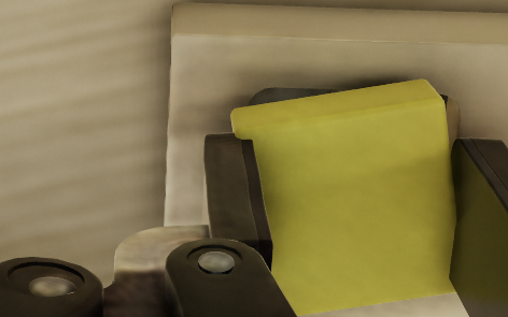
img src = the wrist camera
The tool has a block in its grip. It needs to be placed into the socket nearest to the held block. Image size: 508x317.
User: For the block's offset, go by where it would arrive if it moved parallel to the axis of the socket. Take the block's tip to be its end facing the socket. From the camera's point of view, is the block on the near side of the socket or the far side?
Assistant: The near side.
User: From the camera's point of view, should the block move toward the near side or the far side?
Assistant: Toward the far side.
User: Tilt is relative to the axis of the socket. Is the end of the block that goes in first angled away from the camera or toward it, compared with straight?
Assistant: away
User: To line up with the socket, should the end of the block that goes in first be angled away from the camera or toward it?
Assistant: toward
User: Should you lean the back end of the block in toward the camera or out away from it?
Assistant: away
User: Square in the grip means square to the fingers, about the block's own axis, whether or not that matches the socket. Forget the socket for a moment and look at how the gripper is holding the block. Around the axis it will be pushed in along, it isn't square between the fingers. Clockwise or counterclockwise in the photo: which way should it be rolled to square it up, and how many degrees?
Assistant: clockwise, 10 degrees
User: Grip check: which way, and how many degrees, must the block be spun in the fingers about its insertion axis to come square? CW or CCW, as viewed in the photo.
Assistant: CW 10°
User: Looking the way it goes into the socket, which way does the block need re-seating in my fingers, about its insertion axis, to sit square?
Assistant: Clockwise
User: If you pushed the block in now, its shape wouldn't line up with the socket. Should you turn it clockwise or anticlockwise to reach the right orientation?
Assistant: Turn it clockwise.
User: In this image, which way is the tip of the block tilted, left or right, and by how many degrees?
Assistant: Left, 4 degrees
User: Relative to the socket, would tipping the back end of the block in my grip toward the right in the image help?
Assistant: No
